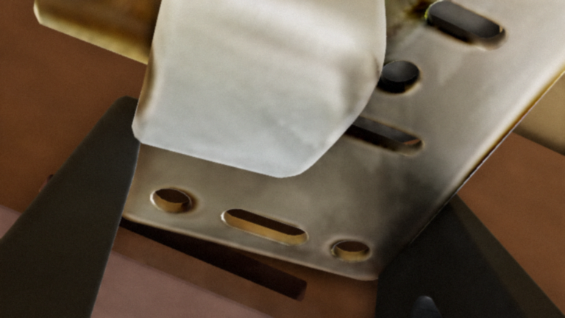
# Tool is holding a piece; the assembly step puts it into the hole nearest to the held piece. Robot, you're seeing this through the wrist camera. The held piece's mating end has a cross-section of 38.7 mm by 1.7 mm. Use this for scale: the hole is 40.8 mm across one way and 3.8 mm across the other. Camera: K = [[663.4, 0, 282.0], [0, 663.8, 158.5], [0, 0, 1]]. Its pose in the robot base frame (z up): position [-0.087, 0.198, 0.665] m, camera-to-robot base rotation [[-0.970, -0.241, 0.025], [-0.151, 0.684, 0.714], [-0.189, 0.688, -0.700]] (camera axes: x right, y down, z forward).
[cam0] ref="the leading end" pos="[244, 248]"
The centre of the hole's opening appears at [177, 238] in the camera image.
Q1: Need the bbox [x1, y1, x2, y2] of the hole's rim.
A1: [37, 173, 307, 302]
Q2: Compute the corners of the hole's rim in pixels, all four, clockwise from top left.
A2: [50, 173], [307, 281], [302, 302], [37, 192]
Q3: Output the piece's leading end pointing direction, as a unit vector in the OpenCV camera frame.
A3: [-0.34, 0.59, 0.73]
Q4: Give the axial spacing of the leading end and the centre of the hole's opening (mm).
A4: 3.9
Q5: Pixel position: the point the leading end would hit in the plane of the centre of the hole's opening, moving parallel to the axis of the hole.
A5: [236, 262]
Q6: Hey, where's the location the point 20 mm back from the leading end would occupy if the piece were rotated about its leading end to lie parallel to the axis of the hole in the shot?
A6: [295, 161]
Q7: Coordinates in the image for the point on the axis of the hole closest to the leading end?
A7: [183, 223]
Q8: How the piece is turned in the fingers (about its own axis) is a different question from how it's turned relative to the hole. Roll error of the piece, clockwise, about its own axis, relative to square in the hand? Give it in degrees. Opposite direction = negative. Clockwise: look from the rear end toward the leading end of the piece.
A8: 3
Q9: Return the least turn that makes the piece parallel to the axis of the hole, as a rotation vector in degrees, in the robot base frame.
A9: [2, 0, 0]
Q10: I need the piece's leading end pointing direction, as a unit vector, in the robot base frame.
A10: [0.20, 0.98, -0.04]
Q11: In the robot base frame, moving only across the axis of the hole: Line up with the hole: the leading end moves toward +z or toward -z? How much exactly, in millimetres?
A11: 0.2 mm -z
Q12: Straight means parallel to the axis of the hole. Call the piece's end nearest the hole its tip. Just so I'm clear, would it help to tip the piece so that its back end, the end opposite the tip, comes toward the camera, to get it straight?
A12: No
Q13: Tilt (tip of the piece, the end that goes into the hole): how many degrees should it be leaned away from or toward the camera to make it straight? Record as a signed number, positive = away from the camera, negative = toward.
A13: -2°
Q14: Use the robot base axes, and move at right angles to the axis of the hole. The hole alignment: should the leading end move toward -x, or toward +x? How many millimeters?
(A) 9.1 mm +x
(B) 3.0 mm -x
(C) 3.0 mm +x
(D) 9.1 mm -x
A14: A
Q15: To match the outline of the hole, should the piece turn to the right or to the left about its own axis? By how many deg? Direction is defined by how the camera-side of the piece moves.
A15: 9° left
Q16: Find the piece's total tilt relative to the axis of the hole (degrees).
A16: 2
